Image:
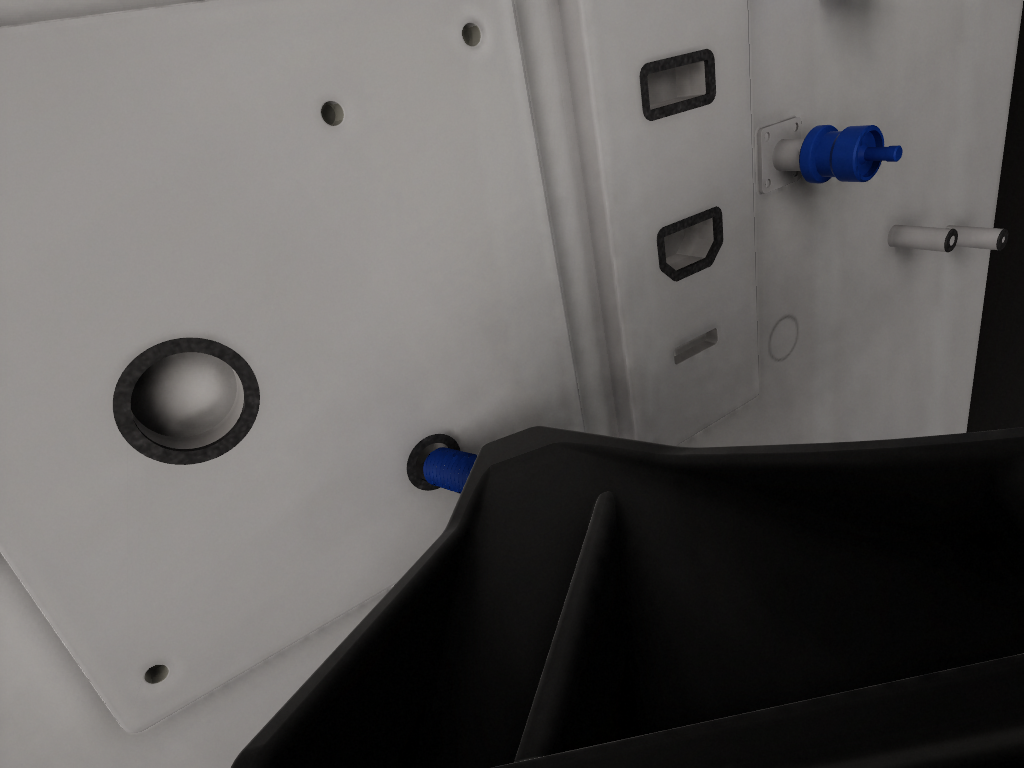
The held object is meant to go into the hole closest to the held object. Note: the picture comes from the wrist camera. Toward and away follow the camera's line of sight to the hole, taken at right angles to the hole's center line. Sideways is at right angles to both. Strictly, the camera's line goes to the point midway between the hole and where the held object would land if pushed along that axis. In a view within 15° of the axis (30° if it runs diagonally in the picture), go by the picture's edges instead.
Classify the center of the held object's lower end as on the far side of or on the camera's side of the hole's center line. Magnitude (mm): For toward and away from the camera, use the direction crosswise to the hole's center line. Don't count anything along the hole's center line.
camera's side, 0.1 mm

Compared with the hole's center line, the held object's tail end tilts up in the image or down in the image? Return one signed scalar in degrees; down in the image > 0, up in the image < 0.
-13

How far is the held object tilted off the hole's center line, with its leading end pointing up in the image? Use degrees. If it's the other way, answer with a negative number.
-13
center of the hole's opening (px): [434, 462]
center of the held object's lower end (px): [439, 466]
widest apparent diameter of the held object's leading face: 39 px
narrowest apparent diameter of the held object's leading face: 32 px
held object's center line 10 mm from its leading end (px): [467, 473]
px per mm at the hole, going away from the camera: 3.9
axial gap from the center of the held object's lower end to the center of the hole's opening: 2.4 mm
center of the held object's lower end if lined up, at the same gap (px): [439, 466]
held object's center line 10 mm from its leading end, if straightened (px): [463, 485]
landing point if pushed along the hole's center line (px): [434, 462]
